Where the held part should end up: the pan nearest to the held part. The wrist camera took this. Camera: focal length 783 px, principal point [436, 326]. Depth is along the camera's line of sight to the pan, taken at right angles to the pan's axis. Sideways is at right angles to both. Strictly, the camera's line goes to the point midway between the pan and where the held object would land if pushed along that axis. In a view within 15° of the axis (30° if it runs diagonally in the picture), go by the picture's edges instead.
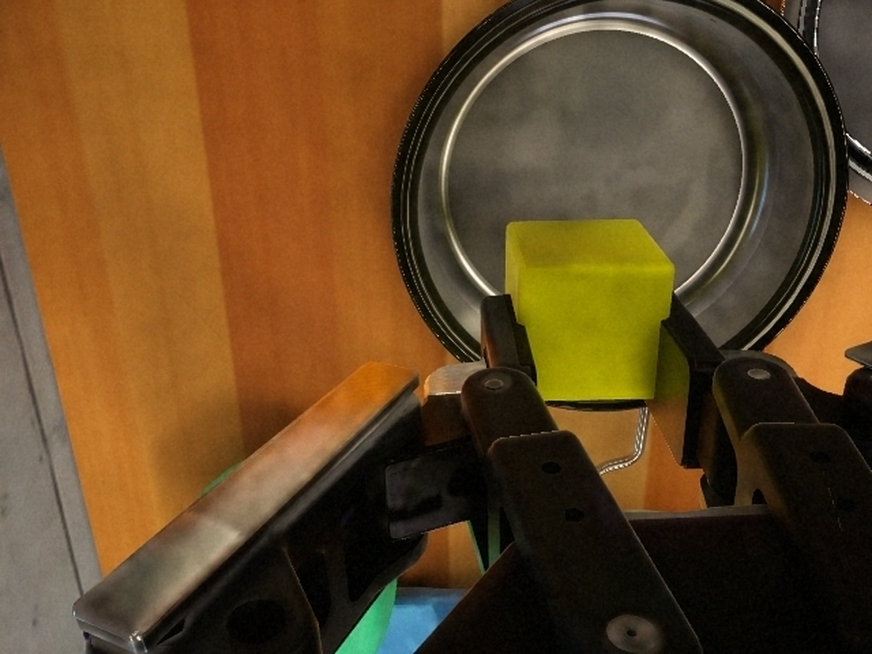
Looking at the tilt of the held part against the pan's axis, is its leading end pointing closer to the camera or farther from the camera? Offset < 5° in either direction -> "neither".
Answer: neither
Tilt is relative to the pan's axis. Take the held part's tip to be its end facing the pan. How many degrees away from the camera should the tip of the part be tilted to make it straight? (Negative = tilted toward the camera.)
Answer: 2°
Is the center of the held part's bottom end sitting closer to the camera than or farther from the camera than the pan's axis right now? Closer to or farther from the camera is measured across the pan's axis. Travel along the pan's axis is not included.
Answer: farther
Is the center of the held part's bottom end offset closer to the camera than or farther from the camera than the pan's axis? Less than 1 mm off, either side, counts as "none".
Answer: farther
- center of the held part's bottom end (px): [569, 280]
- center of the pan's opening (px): [617, 213]
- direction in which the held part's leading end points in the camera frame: [-0.01, -0.42, 0.91]
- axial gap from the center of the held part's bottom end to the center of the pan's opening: 2 mm
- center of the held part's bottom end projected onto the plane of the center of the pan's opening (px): [567, 277]
